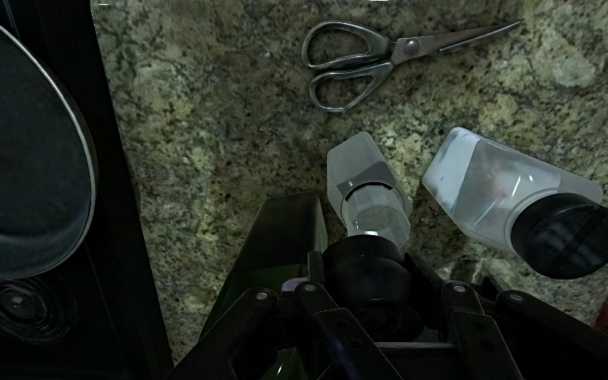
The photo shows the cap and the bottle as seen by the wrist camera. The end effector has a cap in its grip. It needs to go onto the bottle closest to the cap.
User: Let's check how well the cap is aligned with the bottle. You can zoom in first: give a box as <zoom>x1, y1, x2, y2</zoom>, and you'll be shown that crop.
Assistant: <zoom>240, 140, 450, 350</zoom>
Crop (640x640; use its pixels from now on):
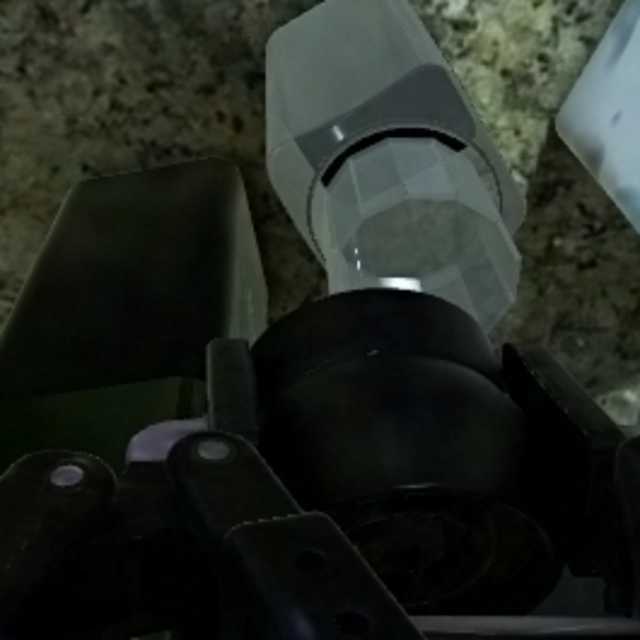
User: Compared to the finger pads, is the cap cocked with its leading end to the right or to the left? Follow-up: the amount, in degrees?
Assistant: 1 deg left
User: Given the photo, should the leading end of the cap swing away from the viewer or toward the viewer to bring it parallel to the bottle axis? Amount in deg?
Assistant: 14 deg away
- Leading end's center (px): (365, 377)
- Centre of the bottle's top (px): (424, 277)
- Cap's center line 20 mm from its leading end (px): (384, 470)
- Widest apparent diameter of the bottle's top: 191 px
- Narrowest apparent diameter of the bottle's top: 161 px
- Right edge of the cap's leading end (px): (492, 352)
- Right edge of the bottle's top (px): (520, 257)
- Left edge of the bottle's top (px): (331, 296)
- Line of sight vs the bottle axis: 31 deg
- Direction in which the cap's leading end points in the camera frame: [-0.01, -0.59, 0.81]
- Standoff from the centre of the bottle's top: 33.2 mm
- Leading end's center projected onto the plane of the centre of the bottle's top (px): (350, 286)
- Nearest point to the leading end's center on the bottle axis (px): (453, 368)
